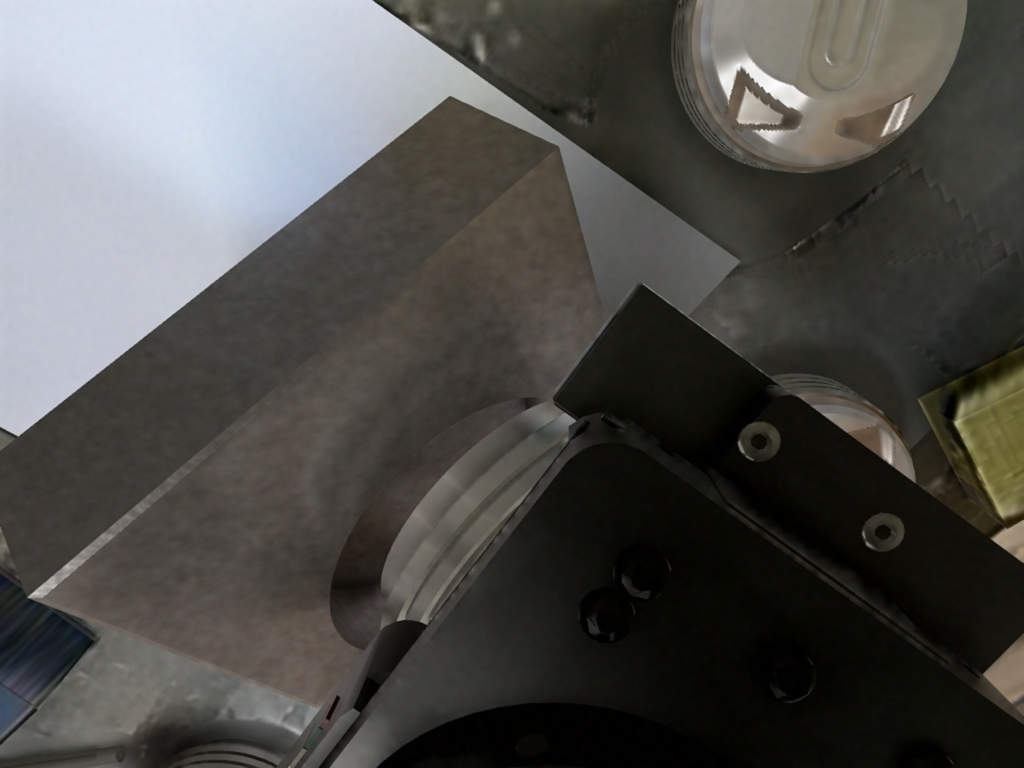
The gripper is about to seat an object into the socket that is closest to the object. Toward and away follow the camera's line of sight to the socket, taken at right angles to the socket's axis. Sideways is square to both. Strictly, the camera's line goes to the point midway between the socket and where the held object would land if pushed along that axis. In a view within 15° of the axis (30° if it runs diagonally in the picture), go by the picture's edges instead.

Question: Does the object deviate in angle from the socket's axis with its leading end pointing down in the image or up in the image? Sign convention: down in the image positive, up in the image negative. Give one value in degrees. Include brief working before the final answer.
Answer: Leading end at [494, 506]
10 mm back along its center line: [521, 533]
If it were straight, that would be at [520, 531]
The difference has a component of 1.0 px down in the image
At about 4.08 px/mm, that's 1.0 / 4.08 = 0.2 mm
Its tail end leans asin(0.2 / 10) = 1° that way, so its leading end points up in the image
Answer: -1
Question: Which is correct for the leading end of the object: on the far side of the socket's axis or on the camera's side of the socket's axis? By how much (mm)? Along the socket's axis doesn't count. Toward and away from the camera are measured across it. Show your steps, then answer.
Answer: Leading end at [494, 506], socket at [469, 529]
Gap along the axis ≈ 6.8 mm
Pushed straight in, it lands at [478, 490]
Its miss has a component of 21.0 px towards the camera
Scale that way ≈ 1.92 px/mm
Offset = 21.0 / 1.92 = 10.9 mm
Answer: camera's side, 10.9 mm
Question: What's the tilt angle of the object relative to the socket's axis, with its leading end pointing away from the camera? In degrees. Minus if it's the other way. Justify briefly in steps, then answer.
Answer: If it were straight, the object would be seen about 60° from end-on
It's seen about 69° from end-on
Its tail end leans 69 - 60 = 9° away from the camera, so its leading end points towards the camera
Answer: -9
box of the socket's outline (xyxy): [330, 398, 581, 651]
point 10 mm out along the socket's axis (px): [493, 553]
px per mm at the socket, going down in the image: 3.8
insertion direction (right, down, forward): [-0.64, -0.51, 0.57]
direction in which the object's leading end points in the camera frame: [-0.67, -0.60, 0.45]
